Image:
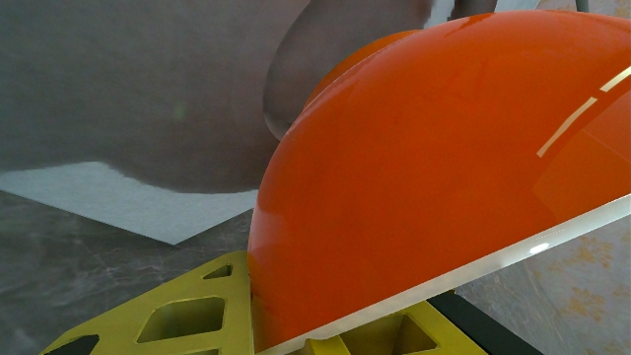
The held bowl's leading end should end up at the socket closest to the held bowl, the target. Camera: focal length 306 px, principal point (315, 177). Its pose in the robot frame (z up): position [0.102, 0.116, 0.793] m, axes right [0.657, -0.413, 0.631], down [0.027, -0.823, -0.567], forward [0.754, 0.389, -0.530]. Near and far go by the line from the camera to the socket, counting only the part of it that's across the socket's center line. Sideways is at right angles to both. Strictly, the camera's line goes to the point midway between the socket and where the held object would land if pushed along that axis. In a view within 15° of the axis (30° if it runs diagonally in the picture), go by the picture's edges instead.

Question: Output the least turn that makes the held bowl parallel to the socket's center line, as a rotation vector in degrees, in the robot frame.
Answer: [-2, 0, 2]

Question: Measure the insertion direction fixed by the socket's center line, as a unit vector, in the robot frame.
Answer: [0.00, 1.00, 0.00]

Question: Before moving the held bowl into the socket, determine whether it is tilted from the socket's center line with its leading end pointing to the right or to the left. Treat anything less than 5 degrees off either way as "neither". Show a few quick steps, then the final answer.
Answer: Leading end at (374, 100)
50 mm back along its center line: (456, 238)
If it were straight, that would be at (465, 235)
The difference has a component of 8.7 px to the left
At about 3.89 px/mm, that's 8.7 / 3.89 = 2.2 mm
Its tail end leans asin(2.2 / 50) = 3° that way, so its leading end points to the right
Final answer: neither

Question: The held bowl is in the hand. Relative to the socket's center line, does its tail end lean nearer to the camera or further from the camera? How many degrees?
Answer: nearer, 2 degrees

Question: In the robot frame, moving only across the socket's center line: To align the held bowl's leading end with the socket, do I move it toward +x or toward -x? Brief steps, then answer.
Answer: Move to the right ≈ 6.4 mm, along [0.26, 0.00, 0.97]
Move further from the camera ≈ 2.0 mm, along [0.97, 0.00, -0.26]
x: 6.4 × 0.26 + 2.0 × 0.97 = 3.6 mm
Final answer: +x

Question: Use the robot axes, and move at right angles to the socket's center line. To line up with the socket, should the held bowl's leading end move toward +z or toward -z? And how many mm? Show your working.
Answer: Move to the right ≈ 6.4 mm, along [0.26, 0.00, 0.97]
Move further from the camera ≈ 2.0 mm, along [0.97, 0.00, -0.26]
z: 6.4 × 0.97 + 2.0 × -0.26 = 5.7 mm
Final answer: +z, 5.7 mm

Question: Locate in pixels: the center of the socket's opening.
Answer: (380, 74)

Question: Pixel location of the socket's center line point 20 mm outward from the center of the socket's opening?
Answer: (411, 117)

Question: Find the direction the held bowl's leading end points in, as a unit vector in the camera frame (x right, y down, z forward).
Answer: [-0.36, -0.84, 0.40]

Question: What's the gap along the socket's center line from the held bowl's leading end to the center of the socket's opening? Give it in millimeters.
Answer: 8.1 mm

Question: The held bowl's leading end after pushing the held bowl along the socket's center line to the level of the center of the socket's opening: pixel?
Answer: (363, 83)
